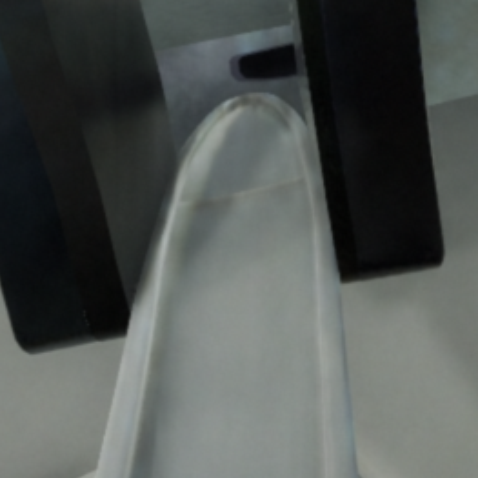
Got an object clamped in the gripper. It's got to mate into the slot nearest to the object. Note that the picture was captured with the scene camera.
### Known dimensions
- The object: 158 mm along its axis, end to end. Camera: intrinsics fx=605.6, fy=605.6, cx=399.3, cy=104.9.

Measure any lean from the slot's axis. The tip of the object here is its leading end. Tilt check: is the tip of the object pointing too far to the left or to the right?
right

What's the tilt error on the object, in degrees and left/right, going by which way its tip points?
5° right

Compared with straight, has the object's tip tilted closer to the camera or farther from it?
Farther from the camera.

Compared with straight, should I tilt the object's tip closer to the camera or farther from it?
Closer to the camera.

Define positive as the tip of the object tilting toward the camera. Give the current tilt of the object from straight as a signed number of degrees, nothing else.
-5

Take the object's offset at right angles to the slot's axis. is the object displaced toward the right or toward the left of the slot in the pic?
toward the left
